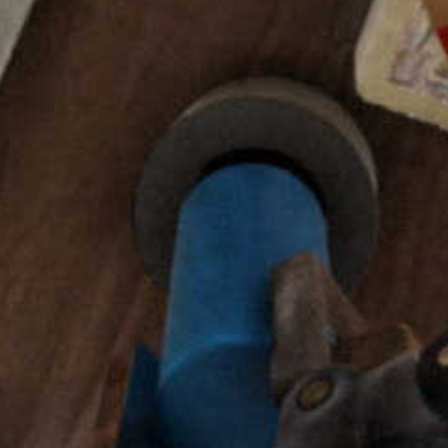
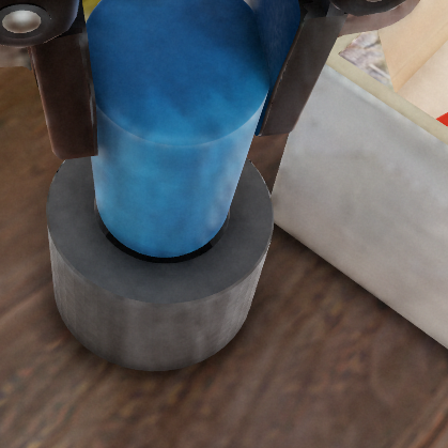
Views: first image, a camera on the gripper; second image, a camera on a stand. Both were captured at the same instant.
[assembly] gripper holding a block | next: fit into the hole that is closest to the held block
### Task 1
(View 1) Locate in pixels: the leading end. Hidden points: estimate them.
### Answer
(251, 227)

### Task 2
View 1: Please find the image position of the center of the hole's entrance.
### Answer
(253, 220)

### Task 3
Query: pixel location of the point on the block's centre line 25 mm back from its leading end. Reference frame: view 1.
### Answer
(251, 295)

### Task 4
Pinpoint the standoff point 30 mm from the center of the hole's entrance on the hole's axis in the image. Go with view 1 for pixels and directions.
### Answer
(239, 261)

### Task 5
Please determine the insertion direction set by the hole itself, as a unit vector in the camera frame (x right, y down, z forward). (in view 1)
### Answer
[0.10, -0.20, 0.97]

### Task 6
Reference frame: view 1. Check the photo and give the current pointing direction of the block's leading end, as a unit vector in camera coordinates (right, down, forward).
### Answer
[0.02, -0.45, 0.89]

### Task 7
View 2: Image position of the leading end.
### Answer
(163, 194)

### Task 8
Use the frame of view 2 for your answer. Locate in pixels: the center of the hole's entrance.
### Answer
(163, 205)

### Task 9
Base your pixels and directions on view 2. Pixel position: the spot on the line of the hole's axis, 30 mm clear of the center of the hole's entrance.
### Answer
(172, 115)

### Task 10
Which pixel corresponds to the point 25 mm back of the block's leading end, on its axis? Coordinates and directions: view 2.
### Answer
(168, 148)

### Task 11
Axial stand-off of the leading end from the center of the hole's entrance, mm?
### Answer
4.7 mm

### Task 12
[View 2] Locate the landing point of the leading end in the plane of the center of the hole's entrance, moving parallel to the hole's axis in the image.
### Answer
(162, 206)

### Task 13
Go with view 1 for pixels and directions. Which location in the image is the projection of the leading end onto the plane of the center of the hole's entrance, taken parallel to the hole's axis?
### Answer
(253, 221)

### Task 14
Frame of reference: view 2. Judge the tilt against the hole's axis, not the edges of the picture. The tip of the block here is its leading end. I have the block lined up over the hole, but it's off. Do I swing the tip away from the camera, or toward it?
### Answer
Toward the camera.

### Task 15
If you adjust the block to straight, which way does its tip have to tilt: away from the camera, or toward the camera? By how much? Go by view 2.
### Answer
Toward the camera, 16 degrees
